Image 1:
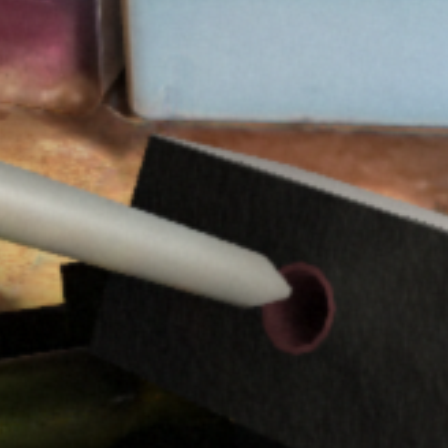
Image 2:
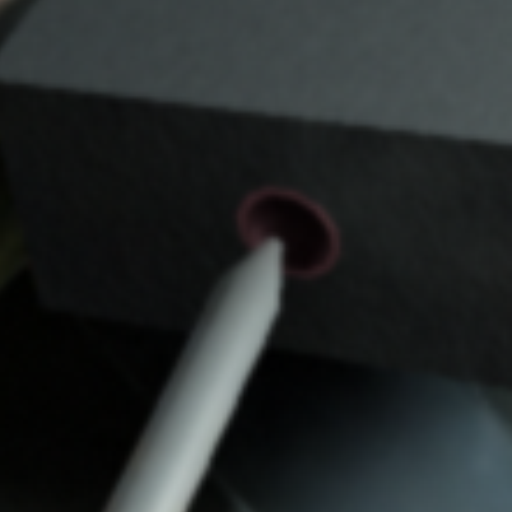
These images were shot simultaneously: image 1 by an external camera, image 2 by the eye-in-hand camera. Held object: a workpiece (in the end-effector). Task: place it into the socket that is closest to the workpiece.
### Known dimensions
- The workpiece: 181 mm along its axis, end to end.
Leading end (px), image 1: (284, 291)
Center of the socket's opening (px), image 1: (297, 308)
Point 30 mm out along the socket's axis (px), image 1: (93, 287)
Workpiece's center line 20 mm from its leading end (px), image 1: (189, 258)
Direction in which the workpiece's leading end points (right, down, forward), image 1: [0.38, 0.23, 0.89]
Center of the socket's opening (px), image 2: (288, 233)
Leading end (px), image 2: (272, 245)
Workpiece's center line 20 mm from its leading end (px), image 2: (205, 381)
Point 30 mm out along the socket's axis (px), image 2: (133, 470)
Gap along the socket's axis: 3.7 mm
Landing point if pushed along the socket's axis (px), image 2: (290, 218)
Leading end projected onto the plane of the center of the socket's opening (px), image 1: (305, 293)
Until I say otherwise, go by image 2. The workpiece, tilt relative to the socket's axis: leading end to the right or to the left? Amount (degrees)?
Left, 4°
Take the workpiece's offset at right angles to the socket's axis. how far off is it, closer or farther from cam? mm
closer, 1.7 mm
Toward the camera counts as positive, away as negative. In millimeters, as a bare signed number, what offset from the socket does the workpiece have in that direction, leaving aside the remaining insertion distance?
1.7
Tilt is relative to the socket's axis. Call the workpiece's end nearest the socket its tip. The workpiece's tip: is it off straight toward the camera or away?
Away, by 12°.
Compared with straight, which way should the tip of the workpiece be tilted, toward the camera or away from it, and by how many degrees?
Toward the camera, 12°
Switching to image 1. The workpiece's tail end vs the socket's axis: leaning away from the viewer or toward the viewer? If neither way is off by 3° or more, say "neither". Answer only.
Toward
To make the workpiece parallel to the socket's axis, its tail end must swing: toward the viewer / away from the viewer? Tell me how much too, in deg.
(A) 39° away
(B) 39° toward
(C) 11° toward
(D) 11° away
D
